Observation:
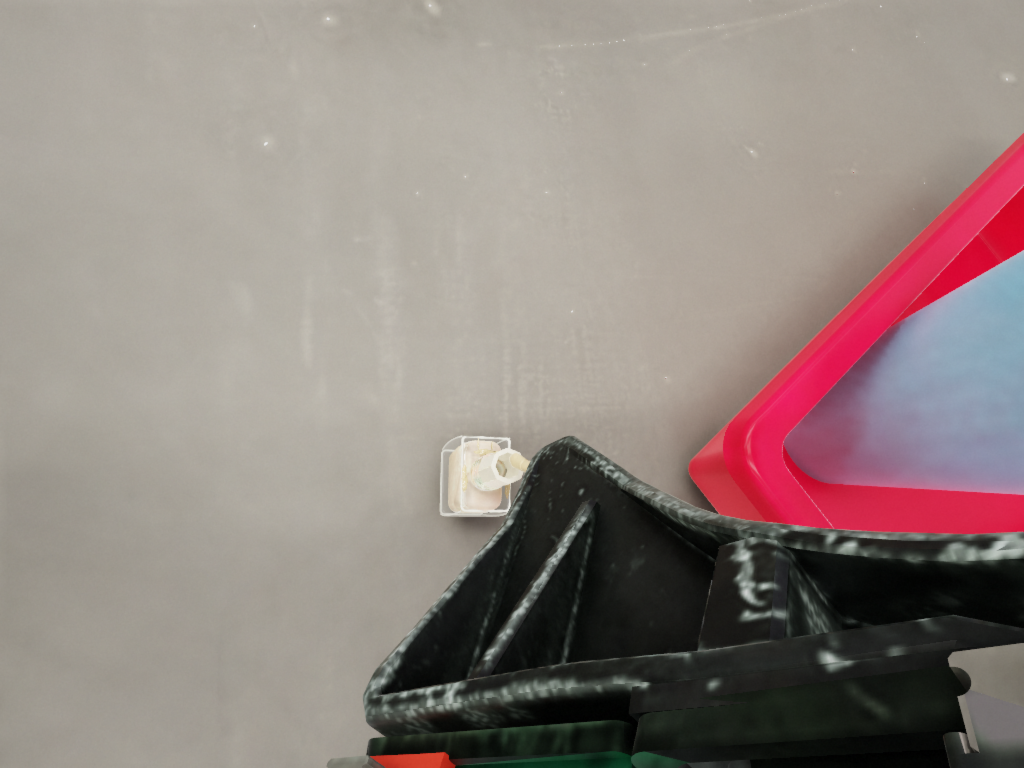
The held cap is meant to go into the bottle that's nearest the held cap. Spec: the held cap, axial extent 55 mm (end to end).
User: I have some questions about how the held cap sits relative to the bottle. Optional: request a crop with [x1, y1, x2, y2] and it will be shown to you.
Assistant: [460, 410, 560, 510]
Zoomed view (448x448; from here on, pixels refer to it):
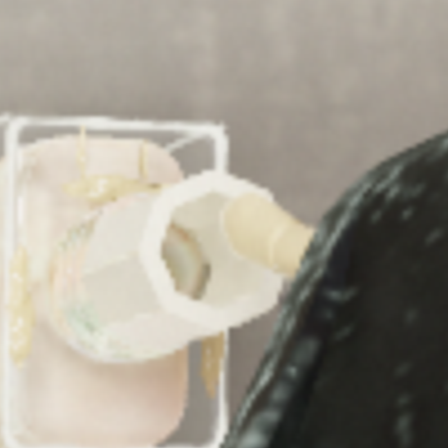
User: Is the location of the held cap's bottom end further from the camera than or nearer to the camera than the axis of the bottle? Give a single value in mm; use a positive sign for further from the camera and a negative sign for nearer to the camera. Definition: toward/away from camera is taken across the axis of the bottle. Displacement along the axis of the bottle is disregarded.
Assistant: 0.8
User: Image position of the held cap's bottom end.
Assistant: [231, 216]
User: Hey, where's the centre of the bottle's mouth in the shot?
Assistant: [216, 250]
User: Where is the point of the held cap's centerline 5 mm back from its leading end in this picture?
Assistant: [262, 233]
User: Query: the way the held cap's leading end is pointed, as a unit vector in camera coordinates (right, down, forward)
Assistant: [-0.41, -0.12, 0.91]
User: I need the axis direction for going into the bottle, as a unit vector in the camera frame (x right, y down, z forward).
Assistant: [-0.29, 0.22, 0.93]
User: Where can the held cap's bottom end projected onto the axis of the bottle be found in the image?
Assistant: [230, 245]
